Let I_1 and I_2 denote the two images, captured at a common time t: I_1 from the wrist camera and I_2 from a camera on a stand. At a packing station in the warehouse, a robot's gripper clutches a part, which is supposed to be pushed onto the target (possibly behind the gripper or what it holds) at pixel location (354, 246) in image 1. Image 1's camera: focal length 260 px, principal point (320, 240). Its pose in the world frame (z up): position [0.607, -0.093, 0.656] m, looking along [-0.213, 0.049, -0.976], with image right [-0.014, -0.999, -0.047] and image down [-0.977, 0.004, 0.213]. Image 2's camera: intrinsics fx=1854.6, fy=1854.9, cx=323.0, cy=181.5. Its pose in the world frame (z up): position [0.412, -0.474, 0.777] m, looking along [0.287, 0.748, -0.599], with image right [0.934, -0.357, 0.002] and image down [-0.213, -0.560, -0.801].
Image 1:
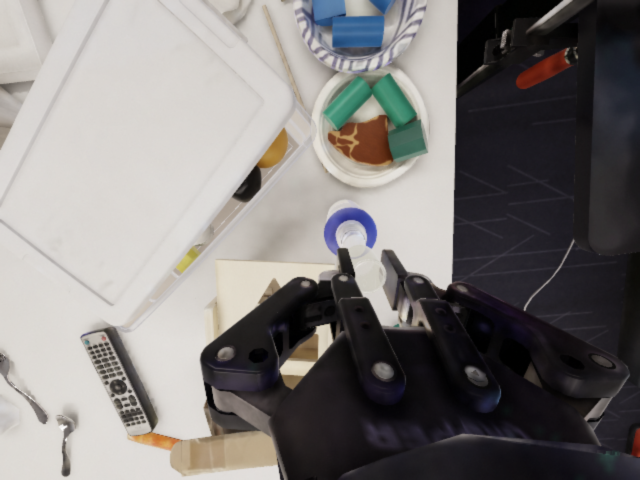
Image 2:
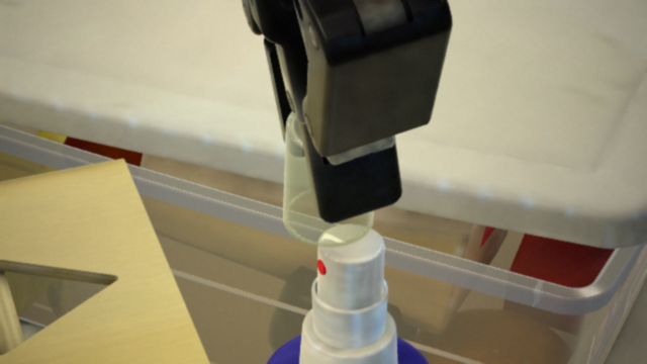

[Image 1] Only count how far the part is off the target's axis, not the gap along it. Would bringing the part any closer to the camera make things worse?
No
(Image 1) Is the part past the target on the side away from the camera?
Yes
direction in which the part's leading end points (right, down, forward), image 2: [-0.02, 0.76, 0.65]
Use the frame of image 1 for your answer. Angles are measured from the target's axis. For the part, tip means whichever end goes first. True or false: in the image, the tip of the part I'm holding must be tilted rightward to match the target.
True
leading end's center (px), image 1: (359, 260)
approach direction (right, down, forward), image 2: [0.00, 0.80, 0.60]
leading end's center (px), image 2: (328, 217)
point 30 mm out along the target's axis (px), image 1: (358, 257)
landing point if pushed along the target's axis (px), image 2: (328, 254)
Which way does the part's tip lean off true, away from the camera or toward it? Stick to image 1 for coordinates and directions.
Toward
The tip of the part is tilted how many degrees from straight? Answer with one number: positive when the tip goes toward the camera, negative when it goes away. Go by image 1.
+1.7°
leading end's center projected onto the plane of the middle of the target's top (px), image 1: (357, 256)
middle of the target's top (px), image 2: (351, 242)
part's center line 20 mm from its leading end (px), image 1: (364, 270)
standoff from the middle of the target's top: 12.5 mm
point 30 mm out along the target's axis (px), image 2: (352, 152)
